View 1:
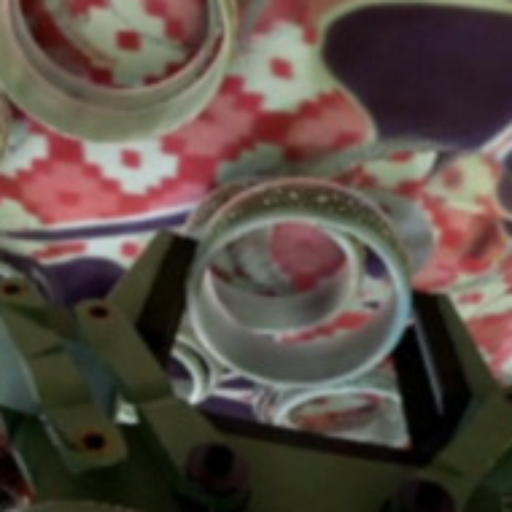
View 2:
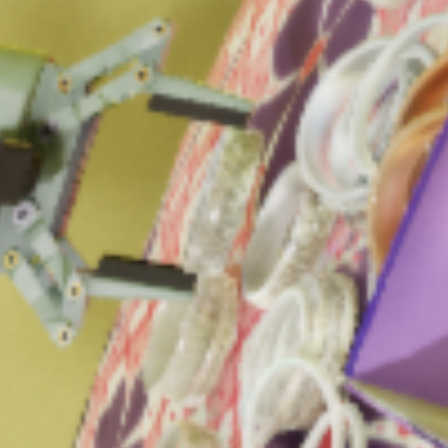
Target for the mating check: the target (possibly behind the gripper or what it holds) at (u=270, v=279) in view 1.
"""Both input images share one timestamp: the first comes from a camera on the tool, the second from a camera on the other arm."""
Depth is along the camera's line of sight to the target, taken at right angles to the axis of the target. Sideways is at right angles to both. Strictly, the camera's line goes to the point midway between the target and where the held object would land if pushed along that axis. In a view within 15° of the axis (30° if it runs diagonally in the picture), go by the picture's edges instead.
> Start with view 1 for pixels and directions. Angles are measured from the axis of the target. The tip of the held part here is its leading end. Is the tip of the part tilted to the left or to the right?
The tip is tilted to the right.

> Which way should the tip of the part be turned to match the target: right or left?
Left

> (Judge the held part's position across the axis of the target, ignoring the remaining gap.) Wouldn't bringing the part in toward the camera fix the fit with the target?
No

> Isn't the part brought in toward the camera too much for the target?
Yes

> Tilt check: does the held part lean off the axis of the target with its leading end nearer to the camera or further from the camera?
further

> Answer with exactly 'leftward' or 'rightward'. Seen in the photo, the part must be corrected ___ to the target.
leftward

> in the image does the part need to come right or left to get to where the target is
left

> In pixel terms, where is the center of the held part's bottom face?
x=300, y=271

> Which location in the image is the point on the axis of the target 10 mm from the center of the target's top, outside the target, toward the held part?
x=268, y=300

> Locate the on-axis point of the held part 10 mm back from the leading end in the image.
x=298, y=291

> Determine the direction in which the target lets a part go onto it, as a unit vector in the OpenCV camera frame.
[0.03, -0.68, 0.74]

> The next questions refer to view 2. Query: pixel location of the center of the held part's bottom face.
x=239, y=204

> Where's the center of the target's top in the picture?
x=272, y=229

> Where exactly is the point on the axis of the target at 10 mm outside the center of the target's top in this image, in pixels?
x=253, y=225

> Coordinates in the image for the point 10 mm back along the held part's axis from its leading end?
x=220, y=200

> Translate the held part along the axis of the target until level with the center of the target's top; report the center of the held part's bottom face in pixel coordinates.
x=265, y=210

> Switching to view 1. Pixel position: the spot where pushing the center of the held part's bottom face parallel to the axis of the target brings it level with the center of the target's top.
x=300, y=240

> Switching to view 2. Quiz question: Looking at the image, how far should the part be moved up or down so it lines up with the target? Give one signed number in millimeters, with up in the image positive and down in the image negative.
-7.1 mm
